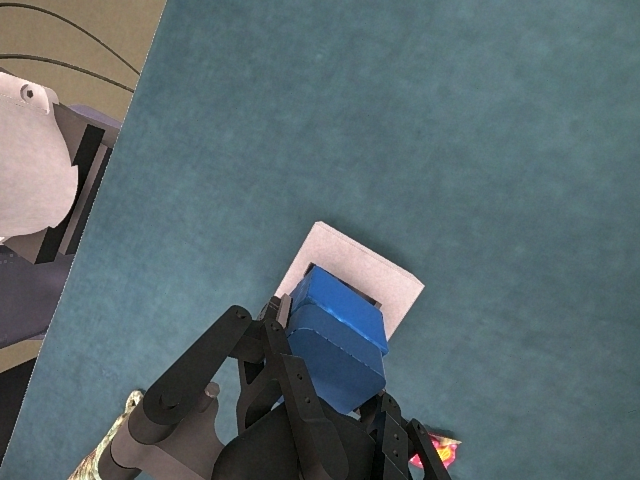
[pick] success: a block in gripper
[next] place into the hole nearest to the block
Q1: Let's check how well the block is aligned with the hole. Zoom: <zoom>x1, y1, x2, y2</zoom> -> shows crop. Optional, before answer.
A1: <zoom>260, 210, 470, 420</zoom>
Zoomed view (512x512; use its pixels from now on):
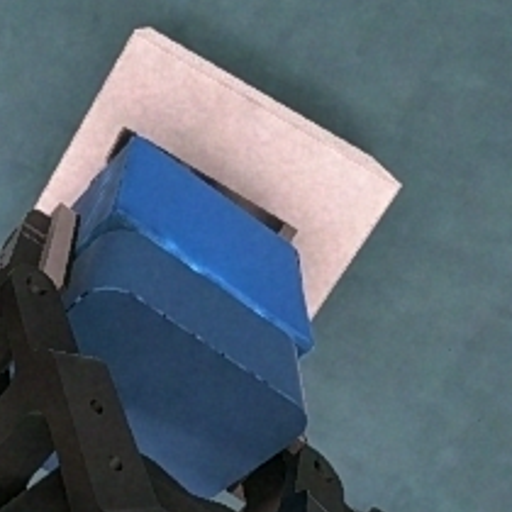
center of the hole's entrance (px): (160, 258)
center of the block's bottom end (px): (155, 254)
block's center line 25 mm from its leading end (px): (147, 314)
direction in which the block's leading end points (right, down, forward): [0.10, -0.38, 0.92]
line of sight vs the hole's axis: 24.0°
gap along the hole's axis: 15.7 mm
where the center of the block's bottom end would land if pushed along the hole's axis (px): (160, 236)
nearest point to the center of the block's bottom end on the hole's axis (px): (154, 279)
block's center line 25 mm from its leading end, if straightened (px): (145, 291)

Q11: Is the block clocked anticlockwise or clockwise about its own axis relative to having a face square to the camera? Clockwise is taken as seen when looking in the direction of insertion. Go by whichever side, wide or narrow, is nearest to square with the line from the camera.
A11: clockwise

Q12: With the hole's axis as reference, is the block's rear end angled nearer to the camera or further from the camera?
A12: further

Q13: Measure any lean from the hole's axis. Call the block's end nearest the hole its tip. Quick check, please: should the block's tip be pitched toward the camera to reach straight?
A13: No

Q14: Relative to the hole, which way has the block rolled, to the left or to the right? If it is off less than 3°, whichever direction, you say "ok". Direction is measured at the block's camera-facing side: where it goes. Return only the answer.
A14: right

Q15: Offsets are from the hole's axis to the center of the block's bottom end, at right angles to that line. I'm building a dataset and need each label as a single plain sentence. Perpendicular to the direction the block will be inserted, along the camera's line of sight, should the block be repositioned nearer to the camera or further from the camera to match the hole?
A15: It should be repositioned further from the camera.
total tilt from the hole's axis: 17.2°
